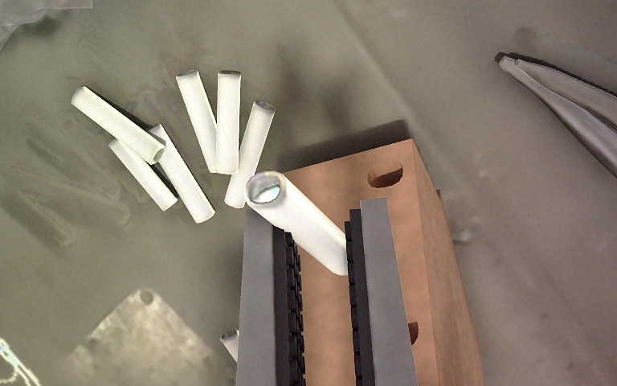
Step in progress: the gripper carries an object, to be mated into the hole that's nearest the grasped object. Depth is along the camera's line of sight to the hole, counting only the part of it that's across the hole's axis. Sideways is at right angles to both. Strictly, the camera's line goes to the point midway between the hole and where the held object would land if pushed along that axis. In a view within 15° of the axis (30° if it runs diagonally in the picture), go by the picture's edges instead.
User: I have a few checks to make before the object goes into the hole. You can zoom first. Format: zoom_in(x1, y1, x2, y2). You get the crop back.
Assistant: zoom_in(200, 36, 550, 386)
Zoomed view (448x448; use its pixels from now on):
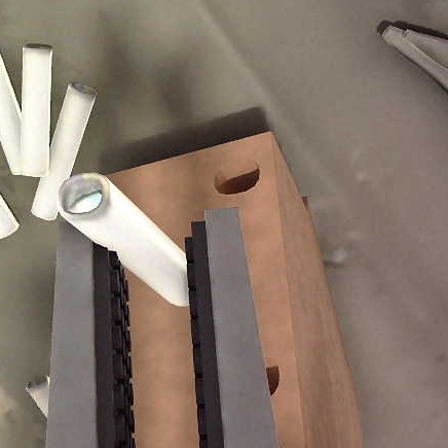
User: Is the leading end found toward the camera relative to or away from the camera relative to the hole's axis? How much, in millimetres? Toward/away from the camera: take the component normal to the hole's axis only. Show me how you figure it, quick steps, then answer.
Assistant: Leading end at [188, 288], hole at [252, 378]
Gap along the axis ≈ 39.5 mm
Pushed straight in, it lands at [259, 395]
Its miss has a component of 18.2 px toward the camera
Scale that way ≈ 4.57 px/mm
Offset = 18.2 / 4.57 = 4.0 mm
So: toward, 4.0 mm
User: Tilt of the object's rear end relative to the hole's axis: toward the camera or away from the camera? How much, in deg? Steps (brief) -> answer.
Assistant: Leading end at [188, 288]
30 mm back along its center line: [114, 223]
If it were straight, that would be at [113, 176]
The difference has a component of 35.2 px toward the camera
At about 5.19 px/mm, that's 35.2 / 5.19 = 6.8 mm
Its rear end leans asin(6.8 / 30) = 13° that way, so its leading end points away from the camera
So: toward, 13°
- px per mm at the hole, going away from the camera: 4.5
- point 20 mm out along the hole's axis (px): [218, 328]
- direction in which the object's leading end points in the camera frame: [0.37, 0.37, 0.85]
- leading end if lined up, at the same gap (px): [180, 270]
